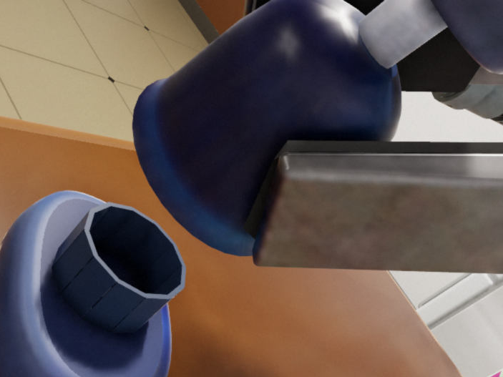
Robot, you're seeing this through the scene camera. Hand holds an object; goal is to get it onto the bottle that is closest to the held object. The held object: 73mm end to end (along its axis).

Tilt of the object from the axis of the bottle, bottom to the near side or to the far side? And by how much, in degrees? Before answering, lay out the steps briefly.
If it were straight, the object would be seen about 67° from end-on
It's seen about 54° from end-on
Its top leans 67 - 54 = 13° to the near side, so its bottom points to the far side
Final answer: 13 deg to the far side
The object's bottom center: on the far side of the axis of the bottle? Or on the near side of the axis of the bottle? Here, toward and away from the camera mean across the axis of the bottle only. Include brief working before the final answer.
Bottom at x=217, y=164, bottle at x=138, y=249
Gap along the axis ≈ 38.3 mm
Pushed straight on, it lands at x=118, y=269
Its miss has a component of 28.9 px to the near side
Scale that way ≈ 2.36 px/mm
Offset = 28.9 / 2.36 = 12.2 mm
Final answer: Near side
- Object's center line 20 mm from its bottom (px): x=287, y=111
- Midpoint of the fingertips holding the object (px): x=258, y=107
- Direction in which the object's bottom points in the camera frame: [-0.66, 0.36, 0.66]
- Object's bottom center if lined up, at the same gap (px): x=232, y=149
